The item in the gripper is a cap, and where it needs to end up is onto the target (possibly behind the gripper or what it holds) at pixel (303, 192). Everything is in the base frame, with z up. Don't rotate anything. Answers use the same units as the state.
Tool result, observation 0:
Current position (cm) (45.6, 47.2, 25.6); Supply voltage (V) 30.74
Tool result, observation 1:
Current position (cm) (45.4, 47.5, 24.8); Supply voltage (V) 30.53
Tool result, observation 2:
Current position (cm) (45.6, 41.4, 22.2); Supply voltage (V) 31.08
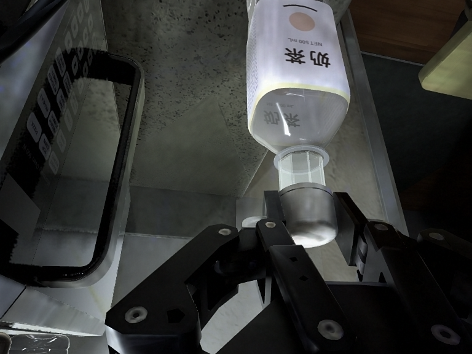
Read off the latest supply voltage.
31.08 V
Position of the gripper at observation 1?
(45.4, 47.5, 24.8)
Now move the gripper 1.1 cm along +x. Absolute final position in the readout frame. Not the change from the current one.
(46.7, 41.4, 22.2)
